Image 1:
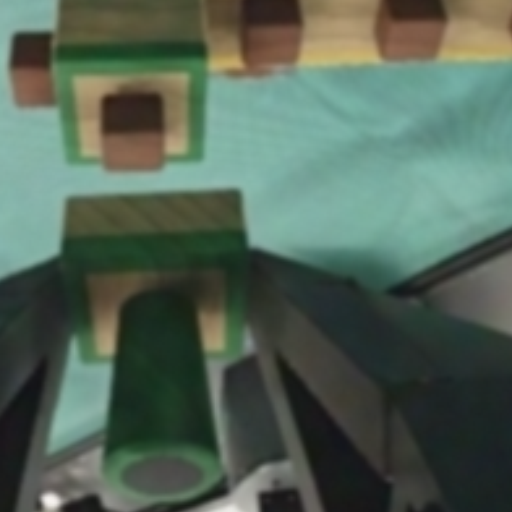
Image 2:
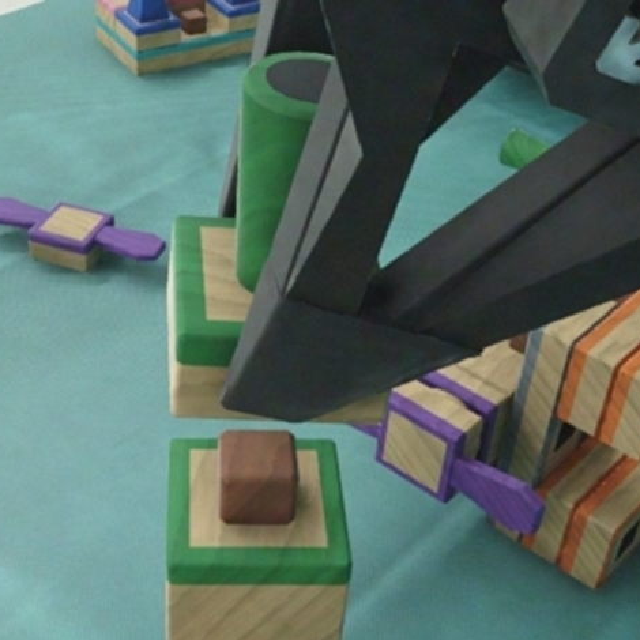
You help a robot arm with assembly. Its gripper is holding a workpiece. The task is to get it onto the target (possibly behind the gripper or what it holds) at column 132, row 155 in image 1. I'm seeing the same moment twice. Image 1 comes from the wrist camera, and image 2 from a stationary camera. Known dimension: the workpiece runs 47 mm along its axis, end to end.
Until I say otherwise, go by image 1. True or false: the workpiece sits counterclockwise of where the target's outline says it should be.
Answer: True.
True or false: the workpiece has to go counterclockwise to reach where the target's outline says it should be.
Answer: False.
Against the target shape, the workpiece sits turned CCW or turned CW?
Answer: CCW
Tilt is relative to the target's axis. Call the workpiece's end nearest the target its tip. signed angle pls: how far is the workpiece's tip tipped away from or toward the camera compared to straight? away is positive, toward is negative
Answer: +4.3°
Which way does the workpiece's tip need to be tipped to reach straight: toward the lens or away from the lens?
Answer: Toward the lens, by 4.3°.
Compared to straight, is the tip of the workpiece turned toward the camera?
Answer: No
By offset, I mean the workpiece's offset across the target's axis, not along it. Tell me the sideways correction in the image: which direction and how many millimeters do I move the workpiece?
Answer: Left, 4.3 mm
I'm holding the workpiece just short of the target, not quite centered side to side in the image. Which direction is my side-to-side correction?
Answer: Leftward.
